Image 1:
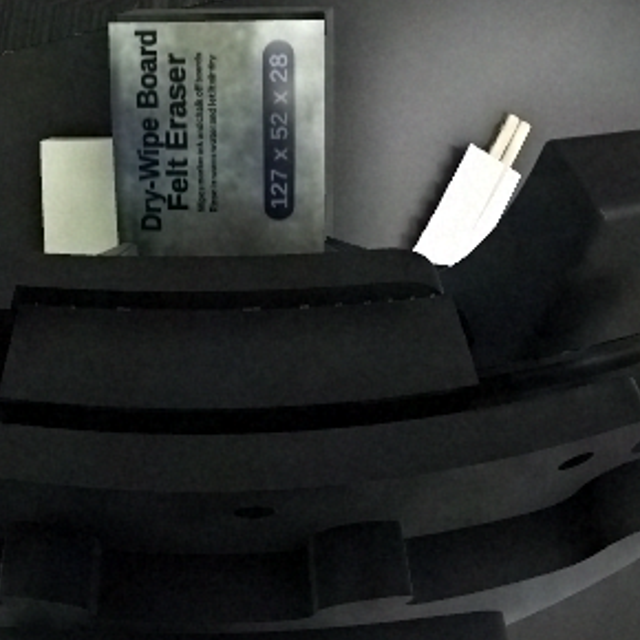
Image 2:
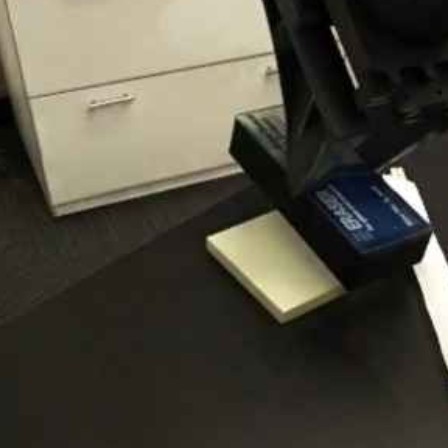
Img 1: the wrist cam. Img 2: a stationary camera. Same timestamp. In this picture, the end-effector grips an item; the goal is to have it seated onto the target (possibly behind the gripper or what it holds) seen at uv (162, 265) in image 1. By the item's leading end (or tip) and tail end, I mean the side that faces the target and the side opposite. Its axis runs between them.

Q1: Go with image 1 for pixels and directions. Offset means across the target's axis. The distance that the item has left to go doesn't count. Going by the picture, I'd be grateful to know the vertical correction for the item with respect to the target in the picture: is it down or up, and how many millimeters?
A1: Down, 12.8 mm
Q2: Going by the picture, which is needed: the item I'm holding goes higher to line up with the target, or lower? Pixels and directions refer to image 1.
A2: lower
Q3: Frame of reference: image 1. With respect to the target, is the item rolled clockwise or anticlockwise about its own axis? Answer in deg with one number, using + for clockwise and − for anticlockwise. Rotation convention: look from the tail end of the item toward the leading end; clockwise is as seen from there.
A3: 2
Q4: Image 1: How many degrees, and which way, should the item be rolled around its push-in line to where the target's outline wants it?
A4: 2° counterclockwise.
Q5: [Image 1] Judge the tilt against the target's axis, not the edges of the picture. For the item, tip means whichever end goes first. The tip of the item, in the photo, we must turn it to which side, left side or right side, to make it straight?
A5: right
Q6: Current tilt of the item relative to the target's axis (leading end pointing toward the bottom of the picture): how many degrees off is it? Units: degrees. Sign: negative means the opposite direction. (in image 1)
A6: -10
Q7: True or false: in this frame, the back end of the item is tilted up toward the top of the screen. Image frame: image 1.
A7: False
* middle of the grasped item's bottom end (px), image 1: [237, 235]
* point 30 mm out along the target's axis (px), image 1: [139, 289]
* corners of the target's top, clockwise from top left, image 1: [39, 139], [286, 135], [292, 383], [51, 373]
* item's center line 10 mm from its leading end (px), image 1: [236, 247]
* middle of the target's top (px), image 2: [297, 248]
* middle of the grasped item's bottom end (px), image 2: [319, 205]
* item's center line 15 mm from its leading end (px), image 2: [326, 185]
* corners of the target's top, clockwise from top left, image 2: [205, 237], [309, 195], [394, 260], [282, 313]
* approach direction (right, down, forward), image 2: [0.04, 0.70, 0.71]
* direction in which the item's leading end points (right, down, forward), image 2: [-0.11, 0.61, 0.78]
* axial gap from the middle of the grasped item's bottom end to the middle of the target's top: 13.8 mm
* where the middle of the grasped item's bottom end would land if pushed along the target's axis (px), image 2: [318, 224]
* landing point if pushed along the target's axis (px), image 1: [241, 227]
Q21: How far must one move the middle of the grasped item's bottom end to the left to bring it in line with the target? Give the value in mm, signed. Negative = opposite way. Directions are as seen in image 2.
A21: 11.2
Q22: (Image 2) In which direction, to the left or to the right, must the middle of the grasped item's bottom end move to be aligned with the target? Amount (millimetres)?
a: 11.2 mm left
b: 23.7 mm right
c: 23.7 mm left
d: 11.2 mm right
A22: a
